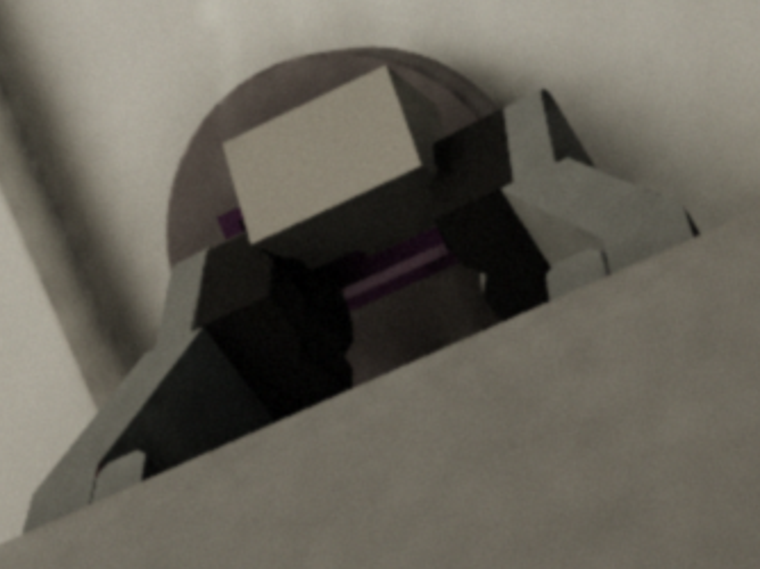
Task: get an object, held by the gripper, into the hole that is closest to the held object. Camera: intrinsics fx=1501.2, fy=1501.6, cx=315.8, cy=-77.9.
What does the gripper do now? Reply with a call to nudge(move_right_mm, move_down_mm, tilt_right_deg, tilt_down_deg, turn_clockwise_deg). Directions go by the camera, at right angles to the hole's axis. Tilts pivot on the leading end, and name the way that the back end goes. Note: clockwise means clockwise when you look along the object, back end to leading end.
nudge(-9.2, 5.2, 14, 19, -1)

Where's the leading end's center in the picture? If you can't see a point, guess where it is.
(405, 205)

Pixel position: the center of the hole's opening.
(342, 236)

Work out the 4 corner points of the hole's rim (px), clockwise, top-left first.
(238, 220), (399, 146), (449, 253), (285, 326)

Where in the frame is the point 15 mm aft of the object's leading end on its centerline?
(357, 177)

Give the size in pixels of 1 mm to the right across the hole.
7.6

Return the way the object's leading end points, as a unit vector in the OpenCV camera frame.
[0.41, 0.37, 0.83]

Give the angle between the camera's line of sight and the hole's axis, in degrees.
13

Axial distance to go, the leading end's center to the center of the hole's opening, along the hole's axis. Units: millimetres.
Can't tell exactly from nearly end-on: roughly 0 to 12 mm. A look from the side would help.

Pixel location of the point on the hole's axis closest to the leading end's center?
(331, 245)

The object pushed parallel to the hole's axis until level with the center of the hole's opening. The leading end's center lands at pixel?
(412, 197)

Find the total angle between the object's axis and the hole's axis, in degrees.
24
